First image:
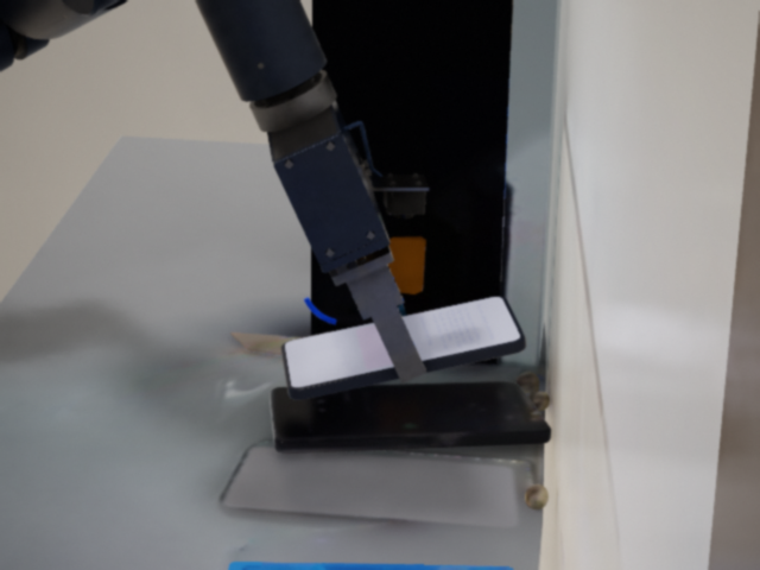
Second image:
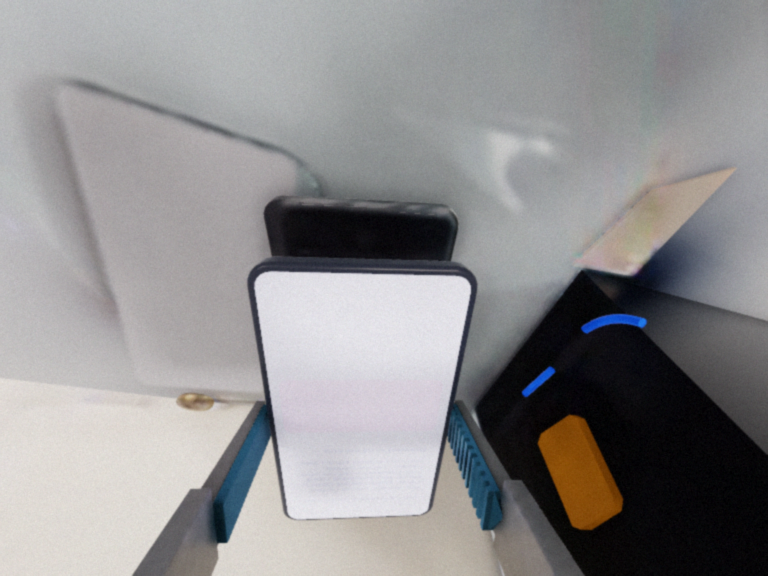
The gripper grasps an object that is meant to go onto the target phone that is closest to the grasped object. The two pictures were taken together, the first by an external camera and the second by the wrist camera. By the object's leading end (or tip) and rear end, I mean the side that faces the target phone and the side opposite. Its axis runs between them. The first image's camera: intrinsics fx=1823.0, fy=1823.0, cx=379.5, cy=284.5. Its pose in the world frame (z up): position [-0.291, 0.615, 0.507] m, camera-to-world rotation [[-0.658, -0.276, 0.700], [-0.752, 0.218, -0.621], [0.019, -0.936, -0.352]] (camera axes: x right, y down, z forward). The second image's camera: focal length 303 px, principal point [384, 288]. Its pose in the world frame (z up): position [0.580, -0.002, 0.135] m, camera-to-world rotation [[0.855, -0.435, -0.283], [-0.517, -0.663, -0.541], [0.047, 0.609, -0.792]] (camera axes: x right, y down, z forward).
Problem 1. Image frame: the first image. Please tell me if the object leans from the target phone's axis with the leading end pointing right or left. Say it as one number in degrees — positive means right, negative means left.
12
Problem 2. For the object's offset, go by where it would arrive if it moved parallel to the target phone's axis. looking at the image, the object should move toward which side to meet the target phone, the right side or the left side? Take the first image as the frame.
the right side
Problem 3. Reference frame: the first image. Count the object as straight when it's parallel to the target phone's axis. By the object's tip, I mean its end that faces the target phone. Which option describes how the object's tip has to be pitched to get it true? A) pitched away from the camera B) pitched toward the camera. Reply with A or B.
B
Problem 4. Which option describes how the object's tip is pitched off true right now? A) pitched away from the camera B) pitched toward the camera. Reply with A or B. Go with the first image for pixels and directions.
A
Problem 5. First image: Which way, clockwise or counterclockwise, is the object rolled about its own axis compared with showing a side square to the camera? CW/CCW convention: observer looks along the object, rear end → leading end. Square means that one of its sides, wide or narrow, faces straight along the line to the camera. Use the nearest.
Counterclockwise
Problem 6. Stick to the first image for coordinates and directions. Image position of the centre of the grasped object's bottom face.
[402, 351]
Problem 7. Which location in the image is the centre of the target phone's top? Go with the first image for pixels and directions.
[406, 408]
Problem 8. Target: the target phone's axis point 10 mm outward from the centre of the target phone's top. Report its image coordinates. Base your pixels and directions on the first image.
[407, 394]
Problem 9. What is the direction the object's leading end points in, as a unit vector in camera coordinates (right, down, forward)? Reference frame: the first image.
[0.18, 0.91, 0.37]
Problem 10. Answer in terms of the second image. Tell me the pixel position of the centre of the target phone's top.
[362, 350]
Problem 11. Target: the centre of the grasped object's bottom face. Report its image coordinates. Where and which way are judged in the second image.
[361, 409]
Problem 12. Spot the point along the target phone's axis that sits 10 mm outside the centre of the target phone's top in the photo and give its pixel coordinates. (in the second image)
[362, 364]
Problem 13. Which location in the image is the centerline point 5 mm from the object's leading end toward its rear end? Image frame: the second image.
[361, 418]
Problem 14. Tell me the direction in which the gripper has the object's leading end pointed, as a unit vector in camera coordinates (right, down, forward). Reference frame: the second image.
[-0.06, -0.44, 0.90]
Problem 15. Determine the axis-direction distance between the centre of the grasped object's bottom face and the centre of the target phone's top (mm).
39.7 mm
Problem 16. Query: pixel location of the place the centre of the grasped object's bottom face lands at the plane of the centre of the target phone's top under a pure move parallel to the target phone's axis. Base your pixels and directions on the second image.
[362, 345]
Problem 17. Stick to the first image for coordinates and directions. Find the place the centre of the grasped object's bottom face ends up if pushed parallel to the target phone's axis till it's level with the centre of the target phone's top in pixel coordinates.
[400, 408]
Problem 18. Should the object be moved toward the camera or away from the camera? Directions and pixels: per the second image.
away from the camera
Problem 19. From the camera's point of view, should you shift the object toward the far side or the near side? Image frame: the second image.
The far side
